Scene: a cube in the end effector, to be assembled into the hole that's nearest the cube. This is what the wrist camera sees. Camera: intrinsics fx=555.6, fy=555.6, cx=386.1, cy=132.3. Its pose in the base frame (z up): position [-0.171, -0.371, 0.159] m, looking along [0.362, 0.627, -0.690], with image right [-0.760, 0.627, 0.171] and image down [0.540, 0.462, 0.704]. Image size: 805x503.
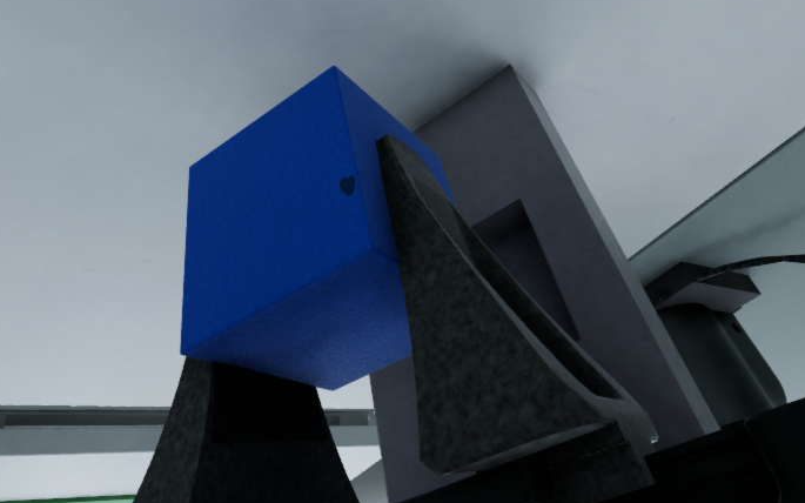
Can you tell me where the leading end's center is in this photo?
(390, 268)

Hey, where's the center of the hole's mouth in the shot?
(481, 296)

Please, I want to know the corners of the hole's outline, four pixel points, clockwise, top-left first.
(407, 264), (520, 198), (580, 339), (439, 404)

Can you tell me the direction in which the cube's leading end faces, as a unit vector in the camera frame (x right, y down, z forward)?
[0.56, 0.47, 0.68]

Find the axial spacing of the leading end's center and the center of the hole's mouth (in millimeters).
44 mm

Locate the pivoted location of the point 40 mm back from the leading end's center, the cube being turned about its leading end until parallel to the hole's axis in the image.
(282, 214)

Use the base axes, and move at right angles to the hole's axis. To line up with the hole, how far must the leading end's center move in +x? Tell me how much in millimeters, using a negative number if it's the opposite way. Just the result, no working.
-4

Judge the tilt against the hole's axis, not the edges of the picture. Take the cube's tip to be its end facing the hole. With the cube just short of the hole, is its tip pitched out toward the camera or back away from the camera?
Back away from the camera

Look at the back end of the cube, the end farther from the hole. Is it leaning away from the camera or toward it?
Toward it

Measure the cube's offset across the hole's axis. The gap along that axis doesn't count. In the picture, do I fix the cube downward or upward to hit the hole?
Fix it upward in the picture.

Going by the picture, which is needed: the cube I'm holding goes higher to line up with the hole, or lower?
higher

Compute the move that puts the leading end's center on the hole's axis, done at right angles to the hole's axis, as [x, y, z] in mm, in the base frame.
[-4.1, 0.0, -2.8]

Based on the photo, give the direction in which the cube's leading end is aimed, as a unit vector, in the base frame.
[0.07, 1.00, -0.04]

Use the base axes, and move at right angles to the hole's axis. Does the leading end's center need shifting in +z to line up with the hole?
No

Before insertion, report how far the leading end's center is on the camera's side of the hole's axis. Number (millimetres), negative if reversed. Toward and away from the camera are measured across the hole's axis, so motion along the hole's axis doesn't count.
-1

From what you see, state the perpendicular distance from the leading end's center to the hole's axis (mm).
5 mm
